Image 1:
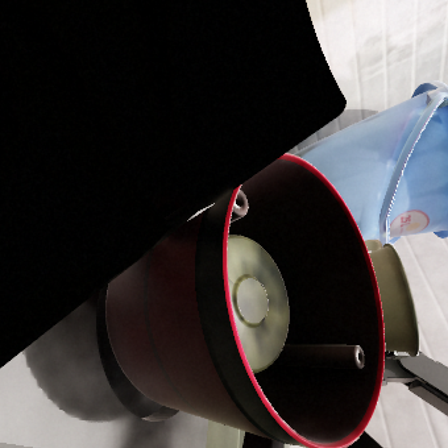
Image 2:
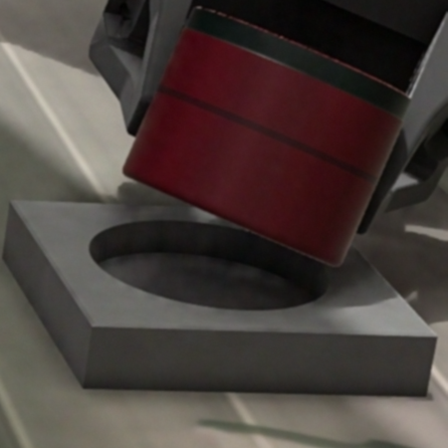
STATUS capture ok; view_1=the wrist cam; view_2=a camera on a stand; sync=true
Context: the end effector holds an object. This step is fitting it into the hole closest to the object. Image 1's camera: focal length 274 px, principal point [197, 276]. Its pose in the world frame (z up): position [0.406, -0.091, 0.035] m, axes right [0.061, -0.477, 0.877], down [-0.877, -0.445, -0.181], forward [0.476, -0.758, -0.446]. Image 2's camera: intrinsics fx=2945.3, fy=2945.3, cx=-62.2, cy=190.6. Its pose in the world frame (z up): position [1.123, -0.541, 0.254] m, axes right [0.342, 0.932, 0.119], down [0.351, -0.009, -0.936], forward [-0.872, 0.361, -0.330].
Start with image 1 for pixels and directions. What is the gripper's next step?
Swing the object's rear end 23° away from the camera, pivoting on its leading end. Move the object 0.38 cm down in the image and 0.12 cm away from the camera. Then push it straight in.
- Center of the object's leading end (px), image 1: [192, 310]
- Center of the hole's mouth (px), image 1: [164, 324]
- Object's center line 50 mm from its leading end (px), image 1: [324, 288]
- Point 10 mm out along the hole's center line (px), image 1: [186, 321]
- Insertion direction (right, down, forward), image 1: [-0.88, 0.18, 0.45]
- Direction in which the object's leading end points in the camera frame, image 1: [-0.62, 0.19, 0.76]
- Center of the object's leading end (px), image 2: [229, 221]
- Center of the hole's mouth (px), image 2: [208, 263]
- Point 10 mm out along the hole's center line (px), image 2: [214, 230]
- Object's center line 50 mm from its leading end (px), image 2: [301, 55]
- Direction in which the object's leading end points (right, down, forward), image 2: [-0.40, 0.92, 0.04]
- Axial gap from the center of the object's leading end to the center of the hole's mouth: 1.38 cm
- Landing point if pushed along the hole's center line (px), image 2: [221, 267]
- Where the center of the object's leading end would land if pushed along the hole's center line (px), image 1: [161, 314]
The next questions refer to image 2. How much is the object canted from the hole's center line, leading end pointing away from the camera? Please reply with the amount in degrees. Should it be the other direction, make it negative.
-19
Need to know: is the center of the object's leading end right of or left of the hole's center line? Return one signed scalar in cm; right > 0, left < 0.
0.37
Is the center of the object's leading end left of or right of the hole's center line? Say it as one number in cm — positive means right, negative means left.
0.37
